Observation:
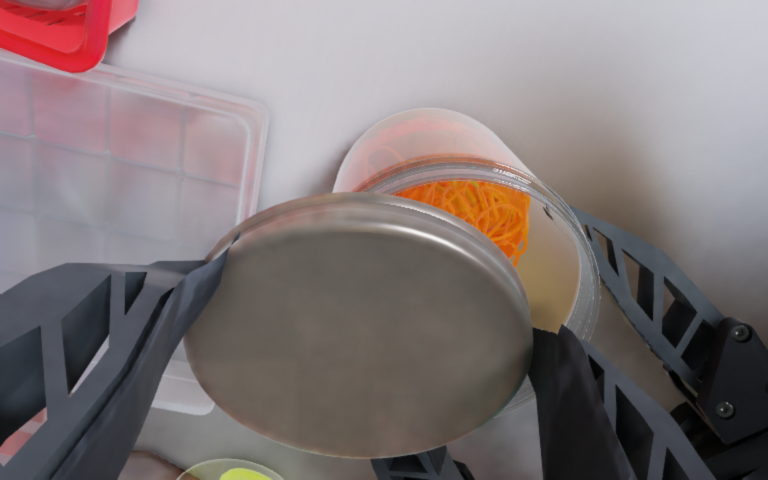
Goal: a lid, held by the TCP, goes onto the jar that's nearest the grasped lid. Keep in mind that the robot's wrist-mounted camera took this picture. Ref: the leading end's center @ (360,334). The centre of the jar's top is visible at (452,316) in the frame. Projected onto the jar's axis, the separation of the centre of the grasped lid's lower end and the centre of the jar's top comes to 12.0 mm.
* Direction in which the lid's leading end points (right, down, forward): [0.01, -0.58, 0.81]
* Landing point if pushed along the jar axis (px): (362,308)
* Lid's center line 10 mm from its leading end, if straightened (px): (358,359)

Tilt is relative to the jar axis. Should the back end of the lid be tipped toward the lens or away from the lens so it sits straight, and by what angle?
Toward the lens, 11°

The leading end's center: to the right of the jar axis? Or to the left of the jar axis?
Left

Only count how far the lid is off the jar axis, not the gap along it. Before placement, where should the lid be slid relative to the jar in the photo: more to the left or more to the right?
It should be slid more to the right.

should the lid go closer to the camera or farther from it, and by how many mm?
farther from the camera, 4 mm

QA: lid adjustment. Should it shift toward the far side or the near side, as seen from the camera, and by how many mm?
Far side, 4 mm

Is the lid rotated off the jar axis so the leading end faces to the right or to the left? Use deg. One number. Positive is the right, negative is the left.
1
